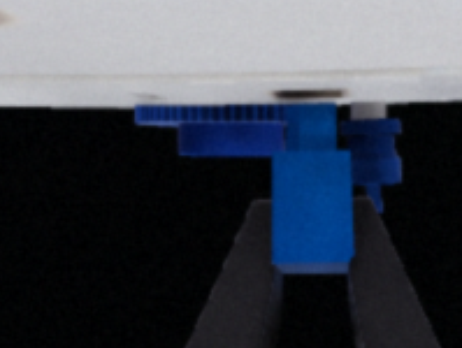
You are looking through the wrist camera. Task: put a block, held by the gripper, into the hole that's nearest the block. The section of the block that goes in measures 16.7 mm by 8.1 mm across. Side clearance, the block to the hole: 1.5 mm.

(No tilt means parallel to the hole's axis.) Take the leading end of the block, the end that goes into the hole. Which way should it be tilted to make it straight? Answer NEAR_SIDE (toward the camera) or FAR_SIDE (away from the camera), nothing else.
NEAR_SIDE
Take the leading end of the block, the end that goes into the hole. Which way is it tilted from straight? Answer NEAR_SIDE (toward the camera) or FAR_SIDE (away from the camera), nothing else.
FAR_SIDE
